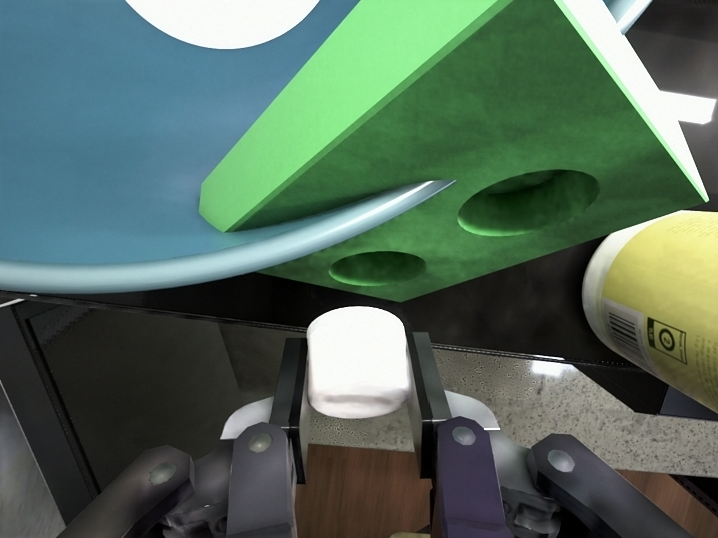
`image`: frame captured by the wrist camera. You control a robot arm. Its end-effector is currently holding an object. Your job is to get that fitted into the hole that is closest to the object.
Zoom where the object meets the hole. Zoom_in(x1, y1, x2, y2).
zoom_in(210, 210, 450, 450)
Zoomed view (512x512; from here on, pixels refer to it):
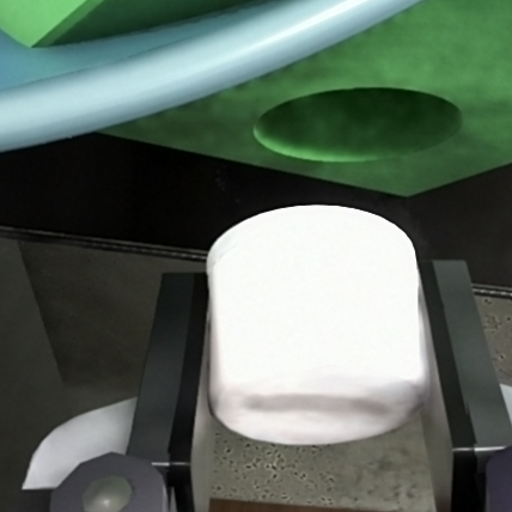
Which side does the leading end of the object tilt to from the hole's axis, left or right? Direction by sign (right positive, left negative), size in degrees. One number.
-1
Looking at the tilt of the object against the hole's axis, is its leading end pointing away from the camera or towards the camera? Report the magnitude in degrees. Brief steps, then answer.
If it were straight, the object would be seen about 78° from end-on
It's seen about 61° from end-on
Its rear end leans 78 - 61 = 17° towards the camera, so its leading end points away from the camera
So: 17 degrees away
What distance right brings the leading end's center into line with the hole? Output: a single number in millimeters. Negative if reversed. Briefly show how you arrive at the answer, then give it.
Leading end at (311, 262), hole at (358, 128)
Gap along the axis ≈ 20.1 mm
Pushed straight in, it lands at (305, 137)
Its miss has a component of 53.4 px left
Scale that way ≈ 6.33 px/mm
Offset = 53.4 / 6.33 = 8.4 mm
So: 8.4
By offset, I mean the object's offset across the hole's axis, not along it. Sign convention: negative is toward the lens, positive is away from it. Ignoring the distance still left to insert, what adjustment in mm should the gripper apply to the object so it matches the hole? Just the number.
-2.7
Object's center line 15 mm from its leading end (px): (316, 356)
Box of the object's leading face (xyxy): [207, 205, 413, 309]
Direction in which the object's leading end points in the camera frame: [-0.05, -0.78, 0.62]
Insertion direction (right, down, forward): [-0.05, -0.94, 0.35]
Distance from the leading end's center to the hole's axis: 8.8 mm
